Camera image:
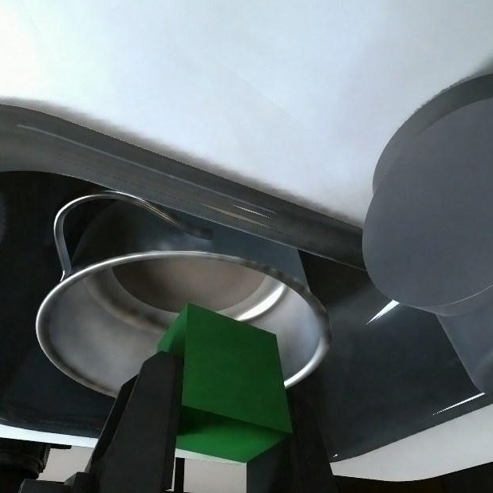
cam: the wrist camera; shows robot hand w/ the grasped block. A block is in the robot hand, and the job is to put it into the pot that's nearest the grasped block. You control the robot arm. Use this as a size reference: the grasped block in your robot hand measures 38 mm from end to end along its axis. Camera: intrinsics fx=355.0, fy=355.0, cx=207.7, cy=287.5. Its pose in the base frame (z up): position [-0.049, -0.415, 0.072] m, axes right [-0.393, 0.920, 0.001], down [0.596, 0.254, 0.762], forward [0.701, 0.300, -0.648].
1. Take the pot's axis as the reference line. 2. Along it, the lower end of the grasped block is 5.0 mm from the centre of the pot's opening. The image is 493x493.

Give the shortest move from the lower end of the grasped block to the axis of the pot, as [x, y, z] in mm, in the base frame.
[23.1, -4.0, 0.0]
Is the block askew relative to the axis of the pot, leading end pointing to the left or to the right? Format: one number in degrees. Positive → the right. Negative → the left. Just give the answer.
0
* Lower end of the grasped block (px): [215, 339]
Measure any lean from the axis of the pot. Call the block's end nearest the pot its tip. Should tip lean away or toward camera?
toward
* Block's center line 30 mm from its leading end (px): [217, 414]
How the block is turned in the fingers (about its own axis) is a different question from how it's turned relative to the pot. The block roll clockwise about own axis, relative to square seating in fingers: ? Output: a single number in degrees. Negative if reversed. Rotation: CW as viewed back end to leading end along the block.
0
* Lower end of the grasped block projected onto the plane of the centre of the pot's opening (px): [215, 328]
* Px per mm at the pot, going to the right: 2.3
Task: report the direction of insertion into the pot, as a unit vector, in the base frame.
[0.00, 0.00, -1.00]
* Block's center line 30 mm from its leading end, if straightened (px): [217, 418]
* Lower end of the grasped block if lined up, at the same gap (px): [184, 364]
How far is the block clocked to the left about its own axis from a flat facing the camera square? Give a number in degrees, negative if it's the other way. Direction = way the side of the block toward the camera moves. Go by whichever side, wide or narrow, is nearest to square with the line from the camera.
-30
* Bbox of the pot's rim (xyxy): [43, 259, 323, 406]
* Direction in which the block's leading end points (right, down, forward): [0.00, -0.69, 0.72]
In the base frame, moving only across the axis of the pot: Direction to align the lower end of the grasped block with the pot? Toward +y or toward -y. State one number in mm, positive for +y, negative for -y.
-4.0
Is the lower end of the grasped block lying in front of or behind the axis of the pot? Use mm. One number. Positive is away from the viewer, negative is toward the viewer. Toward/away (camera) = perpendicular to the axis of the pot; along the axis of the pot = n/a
-20.0
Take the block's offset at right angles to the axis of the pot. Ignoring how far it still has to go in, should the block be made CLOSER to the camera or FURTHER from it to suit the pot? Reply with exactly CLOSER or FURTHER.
FURTHER
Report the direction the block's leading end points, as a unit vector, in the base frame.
[0.09, 0.04, -1.00]
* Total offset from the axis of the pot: 23.5 mm
